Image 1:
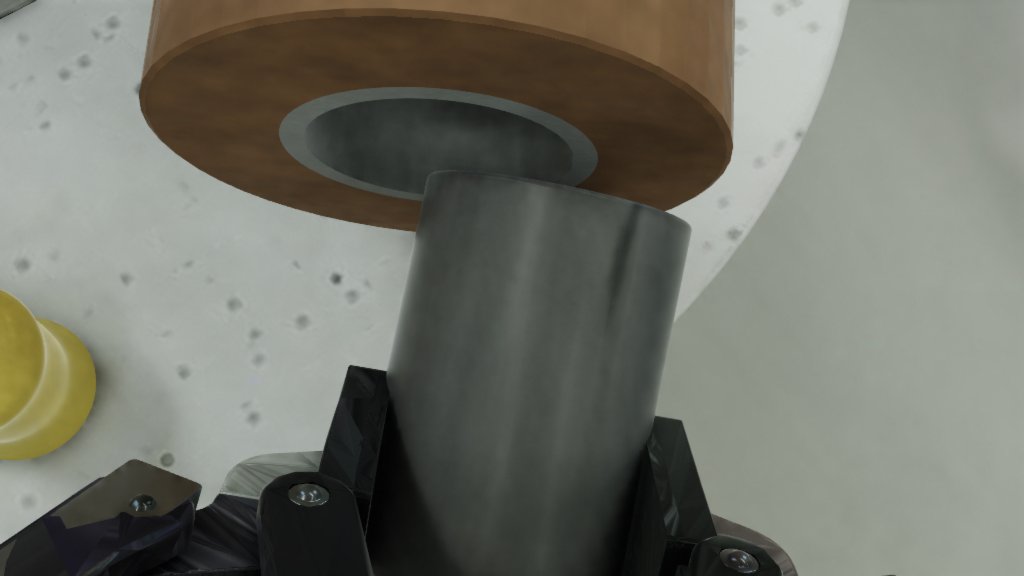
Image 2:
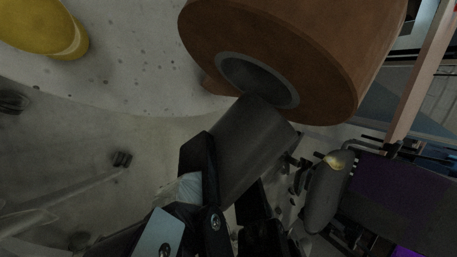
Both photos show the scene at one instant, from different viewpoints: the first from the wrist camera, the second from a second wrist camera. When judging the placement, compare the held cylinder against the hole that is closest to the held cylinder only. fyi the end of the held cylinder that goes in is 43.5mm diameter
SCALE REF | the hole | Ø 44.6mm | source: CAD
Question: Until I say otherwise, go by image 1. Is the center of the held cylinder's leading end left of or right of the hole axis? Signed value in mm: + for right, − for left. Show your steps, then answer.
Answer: Leading end at (559, 201), hole at (439, 153)
Gap along the axis ≈ 7.7 mm
Pushed straight in, it lands at (562, 156)
Its miss has a component of 122.5 px right
Scale that way ≈ 6.06 px/mm
Offset = 122.5 / 6.06 = 20.2 mm
Final answer: 20.2

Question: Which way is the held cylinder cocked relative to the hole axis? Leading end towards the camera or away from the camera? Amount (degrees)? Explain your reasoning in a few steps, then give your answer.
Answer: If it were straight, the held cylinder would be seen about 71° from end-on
It's seen about 83° from end-on
Its tail end leans 83 - 71 = 12° away from the camera, so its leading end points towards the camera
Final answer: towards, 12°

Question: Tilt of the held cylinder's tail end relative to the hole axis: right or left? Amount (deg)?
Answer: left, 8°

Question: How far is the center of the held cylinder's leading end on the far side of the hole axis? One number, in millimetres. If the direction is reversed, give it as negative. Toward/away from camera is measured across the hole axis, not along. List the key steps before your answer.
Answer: Image 1: leading end at (559, 201), hole at (439, 153)
Image 2: leading end at (270, 114), hole at (254, 85)
Let g be the gap along the axis, d the offset away from image 1's camera, and s the offset to the right in image 1
s ≈ 20.2 mm
In image 1 it looks 5.9 mm out along the axis: 0.94 g + 0.35 d - 0.02 s = 5.9
In image 2 it looks 18.1 mm across the axis (right is positive): -0.58 d + 0.82 s = 18.1
Solving: g = 7.7 mm, d = -2.6 mm
Final answer: -2.6
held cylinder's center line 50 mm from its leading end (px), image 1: (498, 504)
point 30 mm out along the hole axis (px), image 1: (424, 330)
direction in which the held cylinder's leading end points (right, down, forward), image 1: [0.20, -0.98, 0.03]
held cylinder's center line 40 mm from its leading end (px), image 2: (227, 159)
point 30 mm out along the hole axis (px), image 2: (228, 130)
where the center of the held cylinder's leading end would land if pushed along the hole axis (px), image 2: (276, 103)

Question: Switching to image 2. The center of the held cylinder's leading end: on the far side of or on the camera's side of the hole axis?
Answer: far side

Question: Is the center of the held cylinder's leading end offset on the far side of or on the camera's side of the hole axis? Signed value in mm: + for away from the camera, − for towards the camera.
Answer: 11.2

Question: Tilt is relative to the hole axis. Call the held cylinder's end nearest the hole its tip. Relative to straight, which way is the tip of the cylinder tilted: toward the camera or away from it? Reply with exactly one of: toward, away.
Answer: toward
